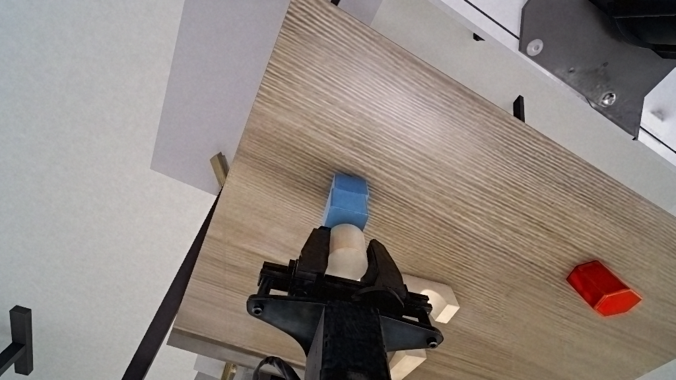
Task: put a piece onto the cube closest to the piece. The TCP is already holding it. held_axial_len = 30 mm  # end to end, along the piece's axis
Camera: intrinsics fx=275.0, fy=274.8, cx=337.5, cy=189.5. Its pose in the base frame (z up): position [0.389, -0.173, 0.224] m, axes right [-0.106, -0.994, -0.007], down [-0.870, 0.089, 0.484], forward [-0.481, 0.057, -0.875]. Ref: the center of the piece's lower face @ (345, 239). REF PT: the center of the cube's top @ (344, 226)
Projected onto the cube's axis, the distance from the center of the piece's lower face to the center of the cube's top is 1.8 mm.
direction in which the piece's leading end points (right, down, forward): [0.00, -0.42, 0.91]
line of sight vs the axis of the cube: 37 deg
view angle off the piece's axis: 35 deg
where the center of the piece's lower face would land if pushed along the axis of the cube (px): (345, 238)
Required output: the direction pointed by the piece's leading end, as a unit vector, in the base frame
[-0.07, 0.01, -1.00]
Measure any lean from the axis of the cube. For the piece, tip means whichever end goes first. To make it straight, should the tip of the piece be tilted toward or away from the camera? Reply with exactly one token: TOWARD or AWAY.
TOWARD
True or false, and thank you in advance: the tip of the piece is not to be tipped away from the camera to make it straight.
True
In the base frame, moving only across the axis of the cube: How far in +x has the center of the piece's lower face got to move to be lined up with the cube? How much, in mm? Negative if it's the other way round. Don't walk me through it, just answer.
10.9
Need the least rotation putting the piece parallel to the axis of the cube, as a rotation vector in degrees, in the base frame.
[-1, -4, 0]
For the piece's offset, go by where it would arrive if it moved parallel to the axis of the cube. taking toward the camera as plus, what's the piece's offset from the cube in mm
-10.9 mm
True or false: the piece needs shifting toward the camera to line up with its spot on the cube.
True
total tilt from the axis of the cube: 4 deg
